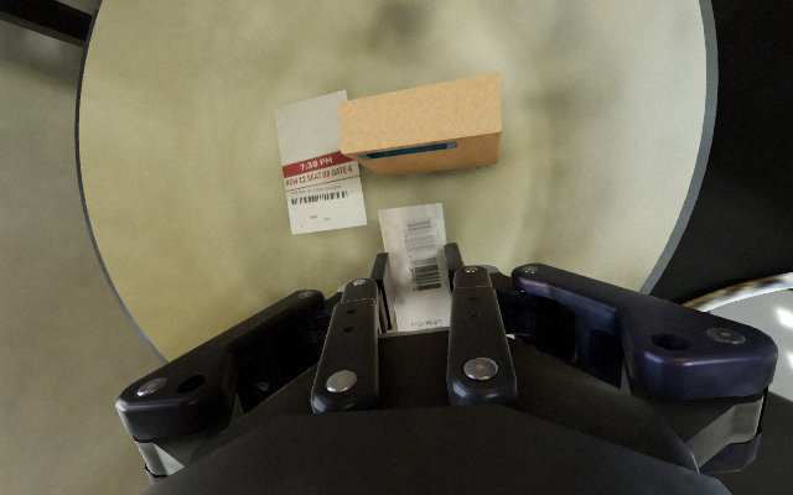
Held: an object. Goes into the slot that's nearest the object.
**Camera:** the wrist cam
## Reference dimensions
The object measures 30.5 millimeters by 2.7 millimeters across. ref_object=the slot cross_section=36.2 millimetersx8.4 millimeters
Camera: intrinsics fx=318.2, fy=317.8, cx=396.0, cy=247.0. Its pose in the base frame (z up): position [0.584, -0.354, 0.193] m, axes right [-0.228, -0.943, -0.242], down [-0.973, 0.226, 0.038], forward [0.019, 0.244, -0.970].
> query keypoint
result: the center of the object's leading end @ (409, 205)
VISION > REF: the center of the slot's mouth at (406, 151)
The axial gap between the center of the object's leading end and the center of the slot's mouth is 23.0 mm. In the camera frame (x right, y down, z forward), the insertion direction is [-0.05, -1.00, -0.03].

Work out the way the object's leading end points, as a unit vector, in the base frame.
[0.98, -0.13, 0.11]
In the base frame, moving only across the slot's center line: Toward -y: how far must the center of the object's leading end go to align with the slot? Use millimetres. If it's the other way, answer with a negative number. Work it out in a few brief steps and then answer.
Move to the right ≈ -0.1 mm, along [-0.18, -0.96, -0.20]
Move further from the camera ≈ -9.8 mm, along [0.04, 0.19, -0.98]
y: -0.1 × -0.96 + -9.8 × 0.19 = -1.8 mm
So: 1.8
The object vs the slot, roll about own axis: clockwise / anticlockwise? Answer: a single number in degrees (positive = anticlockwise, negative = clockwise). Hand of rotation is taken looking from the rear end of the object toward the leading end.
-10
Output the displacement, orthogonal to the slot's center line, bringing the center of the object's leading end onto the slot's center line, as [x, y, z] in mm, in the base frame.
[-0.3, -1.8, 9.6]
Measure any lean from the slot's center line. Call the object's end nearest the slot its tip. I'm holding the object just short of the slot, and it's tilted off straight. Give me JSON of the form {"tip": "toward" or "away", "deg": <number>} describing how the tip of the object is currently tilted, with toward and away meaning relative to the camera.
{"tip": "toward", "deg": 6}
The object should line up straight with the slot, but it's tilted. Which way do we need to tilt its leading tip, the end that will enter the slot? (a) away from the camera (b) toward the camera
a
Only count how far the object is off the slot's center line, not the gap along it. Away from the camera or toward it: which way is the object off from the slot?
away
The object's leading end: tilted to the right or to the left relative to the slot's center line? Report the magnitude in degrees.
4° left
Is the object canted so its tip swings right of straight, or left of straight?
Left
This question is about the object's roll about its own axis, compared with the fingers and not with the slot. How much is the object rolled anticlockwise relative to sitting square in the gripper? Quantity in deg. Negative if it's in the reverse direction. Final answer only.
2
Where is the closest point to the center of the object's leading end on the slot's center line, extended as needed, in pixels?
(409, 203)
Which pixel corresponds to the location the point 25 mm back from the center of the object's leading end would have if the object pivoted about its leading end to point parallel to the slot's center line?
(412, 258)
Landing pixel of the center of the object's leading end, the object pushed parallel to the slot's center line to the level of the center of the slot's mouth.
(407, 157)
